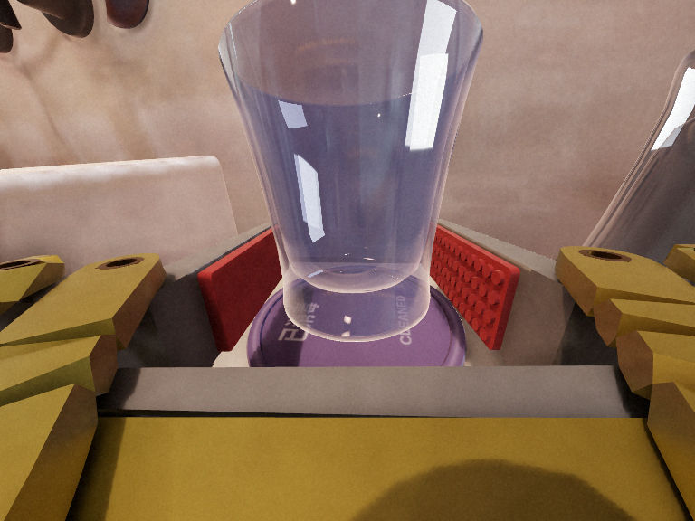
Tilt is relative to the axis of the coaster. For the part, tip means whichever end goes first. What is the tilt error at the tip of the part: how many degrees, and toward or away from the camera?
6° toward the camera

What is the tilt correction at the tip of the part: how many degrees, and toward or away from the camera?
6° away from the camera

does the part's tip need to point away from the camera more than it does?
yes

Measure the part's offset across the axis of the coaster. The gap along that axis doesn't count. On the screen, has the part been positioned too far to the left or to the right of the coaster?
It has been positioned too far to the right.

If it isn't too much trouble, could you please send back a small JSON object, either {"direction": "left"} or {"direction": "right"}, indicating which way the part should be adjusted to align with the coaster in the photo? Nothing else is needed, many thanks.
{"direction": "left"}

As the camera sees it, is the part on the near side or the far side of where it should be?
the far side

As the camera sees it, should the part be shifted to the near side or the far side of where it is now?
the near side
